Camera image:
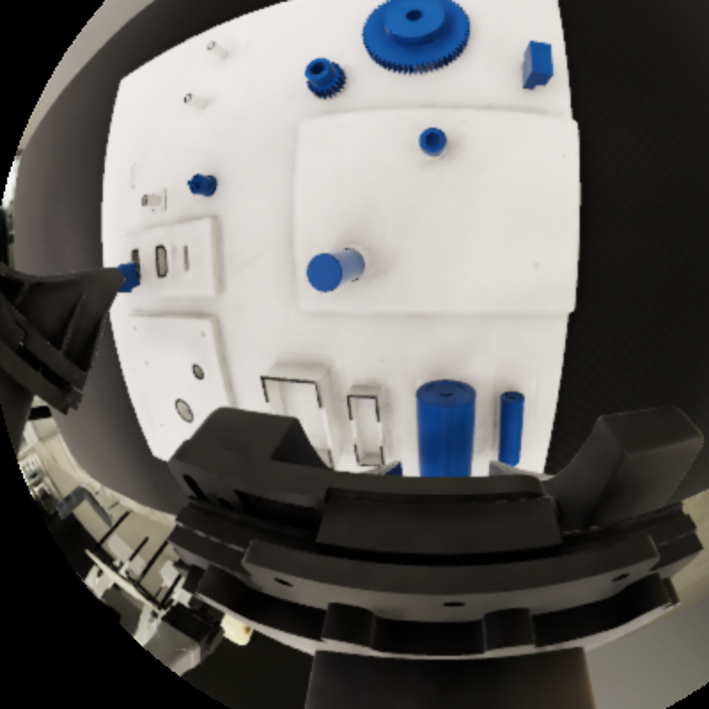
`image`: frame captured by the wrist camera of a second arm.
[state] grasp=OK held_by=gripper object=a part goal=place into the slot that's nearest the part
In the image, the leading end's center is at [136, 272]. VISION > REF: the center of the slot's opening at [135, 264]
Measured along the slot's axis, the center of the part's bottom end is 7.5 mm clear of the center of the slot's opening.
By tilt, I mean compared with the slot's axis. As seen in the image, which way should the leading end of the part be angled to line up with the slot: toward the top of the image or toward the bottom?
bottom
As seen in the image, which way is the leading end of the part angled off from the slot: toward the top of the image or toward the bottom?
top
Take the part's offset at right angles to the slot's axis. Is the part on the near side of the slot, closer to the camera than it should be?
Yes
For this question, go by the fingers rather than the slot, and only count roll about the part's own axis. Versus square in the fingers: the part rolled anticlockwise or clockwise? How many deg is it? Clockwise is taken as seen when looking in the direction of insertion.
Unclear from this view: somewhere between 34° clockwise and 0°. I'd look again from closer, or from another side.
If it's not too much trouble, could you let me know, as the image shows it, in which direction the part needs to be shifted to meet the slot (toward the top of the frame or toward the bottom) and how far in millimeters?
Toward the top of the frame, 6.2 mm
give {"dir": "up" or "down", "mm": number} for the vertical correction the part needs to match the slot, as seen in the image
{"dir": "up", "mm": 6.2}
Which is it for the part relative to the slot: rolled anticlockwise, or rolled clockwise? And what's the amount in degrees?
Unclear from this view: probably between 33° clockwise and 1° anticlockwise. A closer look or another angle would help.
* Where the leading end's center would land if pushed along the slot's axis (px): [143, 271]
